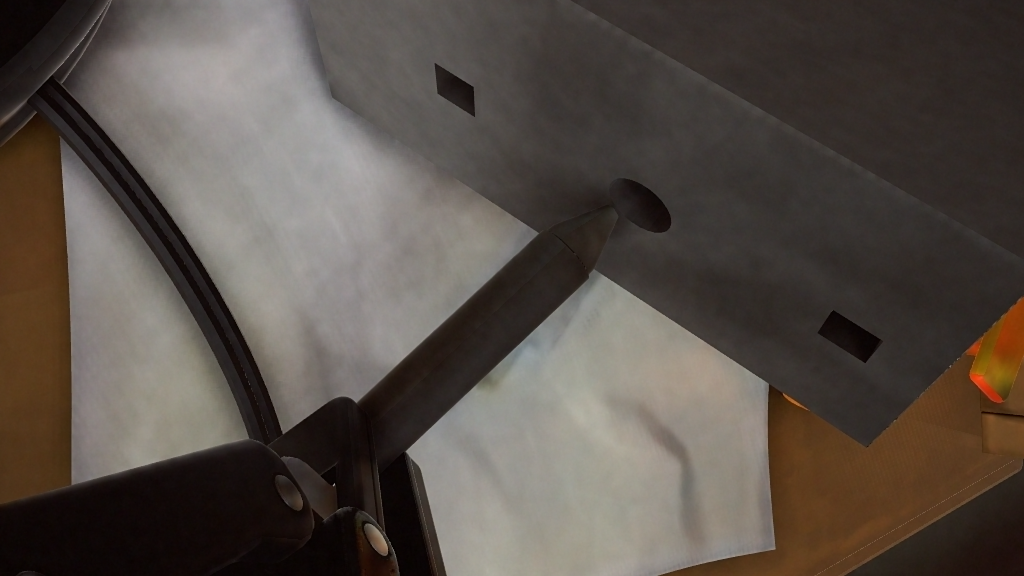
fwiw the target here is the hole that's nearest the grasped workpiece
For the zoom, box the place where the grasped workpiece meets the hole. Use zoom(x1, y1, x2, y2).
zoom(450, 110, 720, 380)
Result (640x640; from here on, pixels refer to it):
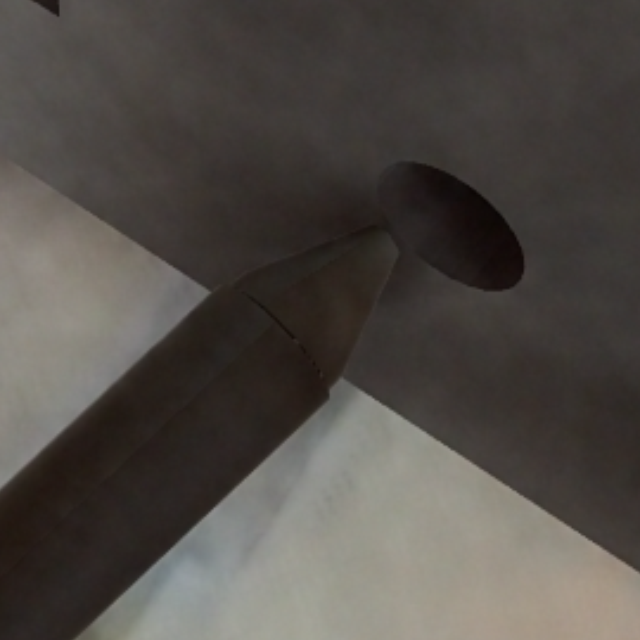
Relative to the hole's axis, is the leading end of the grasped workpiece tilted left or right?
Right
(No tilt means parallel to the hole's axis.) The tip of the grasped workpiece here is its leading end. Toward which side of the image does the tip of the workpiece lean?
Right
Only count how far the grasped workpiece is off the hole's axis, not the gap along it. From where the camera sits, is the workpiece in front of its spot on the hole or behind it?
behind
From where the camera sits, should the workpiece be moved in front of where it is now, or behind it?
in front
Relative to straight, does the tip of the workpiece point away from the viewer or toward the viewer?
toward
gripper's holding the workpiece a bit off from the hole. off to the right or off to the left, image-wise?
to the left
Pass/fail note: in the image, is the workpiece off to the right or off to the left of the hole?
Off to the left
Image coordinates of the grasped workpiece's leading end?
(389, 235)
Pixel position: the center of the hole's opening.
(449, 227)
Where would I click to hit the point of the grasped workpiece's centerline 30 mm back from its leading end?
(105, 499)
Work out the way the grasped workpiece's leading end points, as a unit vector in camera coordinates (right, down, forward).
[0.72, -0.67, 0.14]
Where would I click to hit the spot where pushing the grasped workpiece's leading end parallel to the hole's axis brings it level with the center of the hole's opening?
(400, 221)
